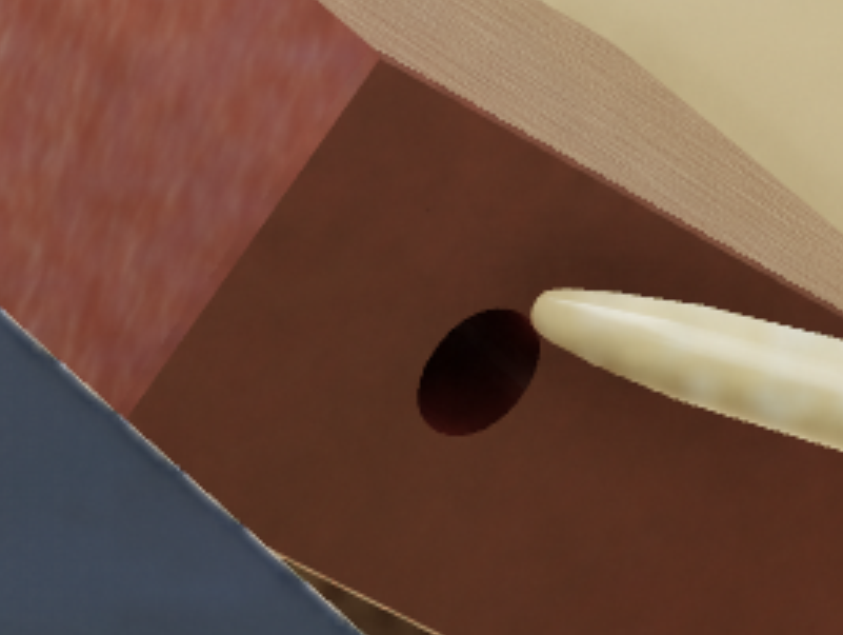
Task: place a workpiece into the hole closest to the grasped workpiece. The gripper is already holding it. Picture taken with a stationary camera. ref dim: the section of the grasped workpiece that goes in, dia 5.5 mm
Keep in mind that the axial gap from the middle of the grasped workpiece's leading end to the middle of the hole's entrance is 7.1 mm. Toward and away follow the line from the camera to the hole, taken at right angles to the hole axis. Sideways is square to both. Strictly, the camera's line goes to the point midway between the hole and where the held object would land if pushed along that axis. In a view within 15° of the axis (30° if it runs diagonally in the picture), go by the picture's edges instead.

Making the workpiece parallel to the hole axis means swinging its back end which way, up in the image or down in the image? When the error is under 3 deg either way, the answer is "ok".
down
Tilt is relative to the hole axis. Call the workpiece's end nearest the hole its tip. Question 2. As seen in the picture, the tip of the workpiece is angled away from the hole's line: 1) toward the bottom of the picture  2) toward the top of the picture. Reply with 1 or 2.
1
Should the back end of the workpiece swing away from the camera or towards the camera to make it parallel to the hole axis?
away
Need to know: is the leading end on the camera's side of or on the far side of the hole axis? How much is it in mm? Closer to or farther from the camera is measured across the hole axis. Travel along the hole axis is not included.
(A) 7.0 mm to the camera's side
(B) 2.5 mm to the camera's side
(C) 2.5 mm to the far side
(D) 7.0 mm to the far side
A
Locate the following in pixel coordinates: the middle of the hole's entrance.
[478, 372]
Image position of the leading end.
[545, 311]
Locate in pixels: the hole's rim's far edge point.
[516, 404]
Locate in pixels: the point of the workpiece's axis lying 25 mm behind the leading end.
[791, 382]
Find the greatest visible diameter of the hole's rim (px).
147 px
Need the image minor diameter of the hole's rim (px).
97 px
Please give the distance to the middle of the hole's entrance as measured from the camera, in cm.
63.3 cm
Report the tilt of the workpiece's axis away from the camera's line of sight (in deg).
32 deg
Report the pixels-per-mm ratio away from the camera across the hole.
12.3
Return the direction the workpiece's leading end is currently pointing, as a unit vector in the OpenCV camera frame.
[-0.52, -0.14, 0.84]
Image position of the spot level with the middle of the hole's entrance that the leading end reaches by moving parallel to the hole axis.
[471, 247]
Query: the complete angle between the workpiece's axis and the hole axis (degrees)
23 deg
